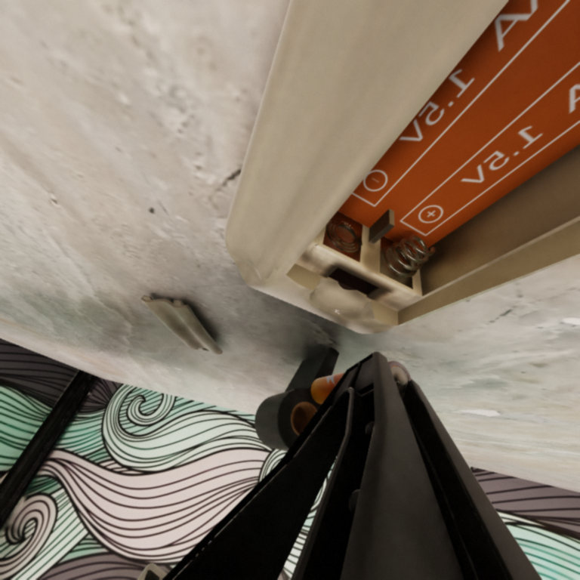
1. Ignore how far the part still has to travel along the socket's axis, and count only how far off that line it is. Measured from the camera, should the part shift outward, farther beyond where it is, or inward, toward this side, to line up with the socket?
Inward

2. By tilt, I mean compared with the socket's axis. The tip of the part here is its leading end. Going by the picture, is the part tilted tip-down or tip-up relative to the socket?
tip-up

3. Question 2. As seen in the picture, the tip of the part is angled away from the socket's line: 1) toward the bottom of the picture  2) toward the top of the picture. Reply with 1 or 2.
2

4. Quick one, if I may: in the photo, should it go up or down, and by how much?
Down, 9.6 mm
